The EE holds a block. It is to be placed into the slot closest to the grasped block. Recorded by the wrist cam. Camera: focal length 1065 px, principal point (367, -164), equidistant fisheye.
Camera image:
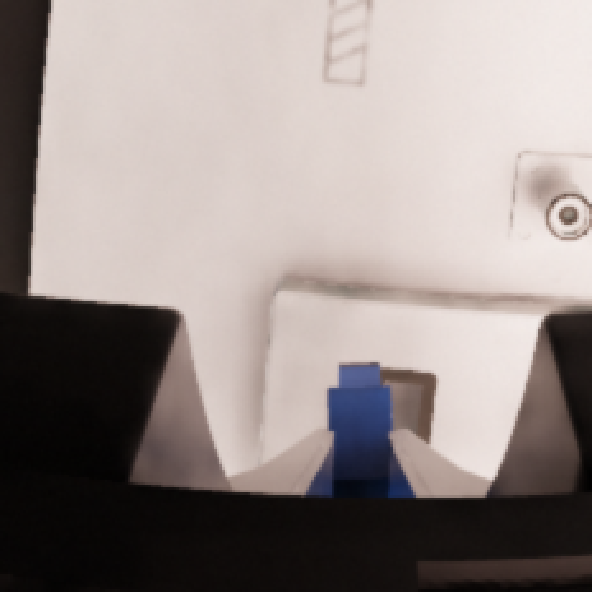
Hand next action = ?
Tilt the block's rear end 7 degrees to the left and 11 degrees toward the viewer, pivoting on its leading end. Twist it 7 degrees clockwise, as seen from its rear end. Shift the block 7 mm to the right and 11 mm away from the viewer. Then push it straight in.
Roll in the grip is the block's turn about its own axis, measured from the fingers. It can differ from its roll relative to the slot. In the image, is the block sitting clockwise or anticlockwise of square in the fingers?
anticlockwise
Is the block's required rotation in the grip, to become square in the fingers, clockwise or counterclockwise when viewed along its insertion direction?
Clockwise
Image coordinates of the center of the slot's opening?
(397, 429)
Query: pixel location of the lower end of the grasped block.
(361, 409)
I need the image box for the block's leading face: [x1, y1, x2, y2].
[338, 362, 383, 454]
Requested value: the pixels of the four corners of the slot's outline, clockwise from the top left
(381, 380), (423, 384), (412, 477), (371, 473)
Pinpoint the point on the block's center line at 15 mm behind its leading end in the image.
(361, 461)
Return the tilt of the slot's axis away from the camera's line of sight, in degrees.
23
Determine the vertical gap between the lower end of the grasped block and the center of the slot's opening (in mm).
21
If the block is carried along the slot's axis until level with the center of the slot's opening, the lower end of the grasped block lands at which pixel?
(371, 369)
